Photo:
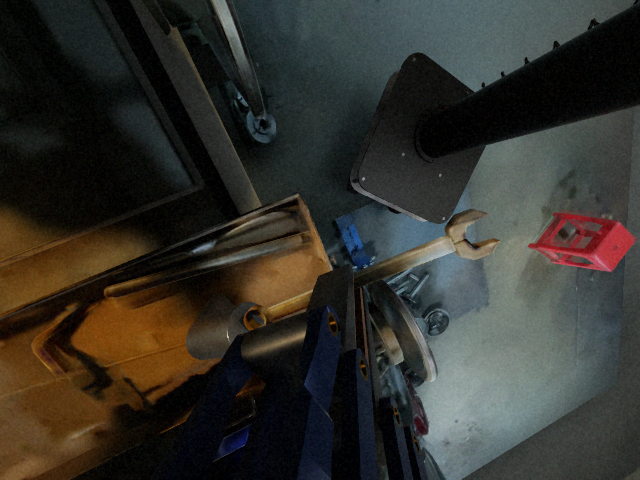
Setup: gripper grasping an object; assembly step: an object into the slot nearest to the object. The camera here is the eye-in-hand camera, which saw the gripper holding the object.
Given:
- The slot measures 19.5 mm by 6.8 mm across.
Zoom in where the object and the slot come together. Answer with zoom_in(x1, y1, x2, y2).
zoom_in(180, 230, 330, 380)
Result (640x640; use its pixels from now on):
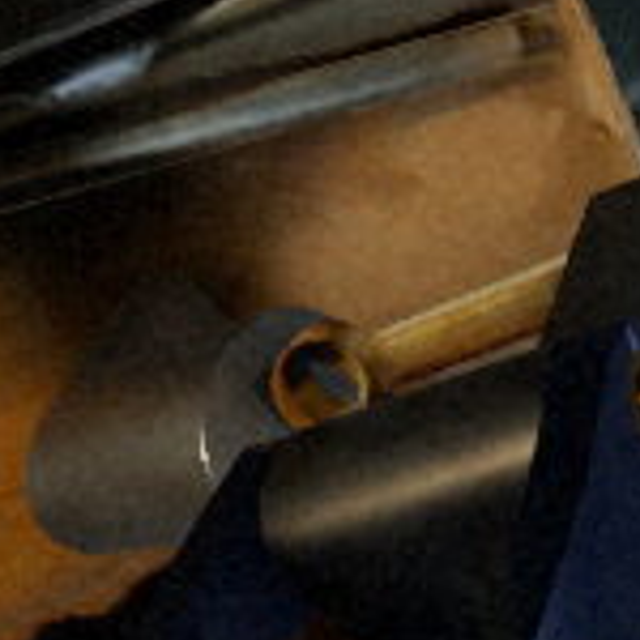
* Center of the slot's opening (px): [297, 411]
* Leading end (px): [290, 399]
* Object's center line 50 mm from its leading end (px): [544, 297]
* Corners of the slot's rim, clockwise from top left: [275, 356], [340, 433], [319, 466], [250, 387]
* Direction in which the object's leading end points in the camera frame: [-0.86, 0.43, 0.28]
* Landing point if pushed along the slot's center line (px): [265, 405]
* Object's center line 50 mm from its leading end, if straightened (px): [525, 344]

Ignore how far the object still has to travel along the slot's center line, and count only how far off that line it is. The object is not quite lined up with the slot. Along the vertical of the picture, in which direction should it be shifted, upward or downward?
Downward

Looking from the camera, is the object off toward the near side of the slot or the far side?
Near side

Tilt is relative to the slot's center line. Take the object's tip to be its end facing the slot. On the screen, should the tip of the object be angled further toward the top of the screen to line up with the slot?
Yes

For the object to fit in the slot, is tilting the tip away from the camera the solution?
Yes

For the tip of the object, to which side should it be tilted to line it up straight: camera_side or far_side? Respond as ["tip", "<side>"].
["tip", "far_side"]

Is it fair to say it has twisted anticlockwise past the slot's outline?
No

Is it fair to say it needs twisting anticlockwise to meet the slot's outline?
Yes
